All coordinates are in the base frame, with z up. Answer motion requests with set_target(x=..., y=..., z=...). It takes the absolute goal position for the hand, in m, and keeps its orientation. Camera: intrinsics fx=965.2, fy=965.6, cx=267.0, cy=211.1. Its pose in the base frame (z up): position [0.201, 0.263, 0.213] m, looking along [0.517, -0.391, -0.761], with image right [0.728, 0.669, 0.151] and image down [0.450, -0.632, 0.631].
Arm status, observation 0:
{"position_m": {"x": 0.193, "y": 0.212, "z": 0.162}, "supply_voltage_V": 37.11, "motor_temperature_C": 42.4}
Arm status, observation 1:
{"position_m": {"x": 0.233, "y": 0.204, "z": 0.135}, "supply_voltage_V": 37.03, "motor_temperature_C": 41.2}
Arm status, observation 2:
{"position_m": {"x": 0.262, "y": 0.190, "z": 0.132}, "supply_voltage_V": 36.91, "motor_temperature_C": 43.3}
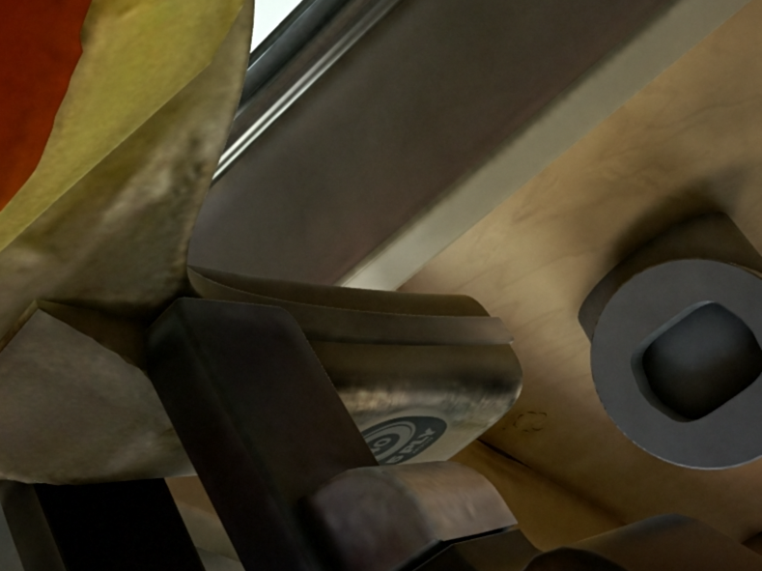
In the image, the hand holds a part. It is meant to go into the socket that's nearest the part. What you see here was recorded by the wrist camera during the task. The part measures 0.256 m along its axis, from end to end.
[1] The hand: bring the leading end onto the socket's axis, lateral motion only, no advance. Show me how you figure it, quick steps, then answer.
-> Now at {"x": 0.262, "y": 0.190, "z": 0.132}
Move by {"x": 0.003, "y": 0.009, "z": 0.006}
x: 0.262 + 0.003 = 0.265
y: 0.190 + 0.009 = 0.199
z: 0.132 + 0.006 = 0.138
=> set_target(x=0.265, y=0.199, z=0.138)
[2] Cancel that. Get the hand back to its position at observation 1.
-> set_target(x=0.233, y=0.204, z=0.135)
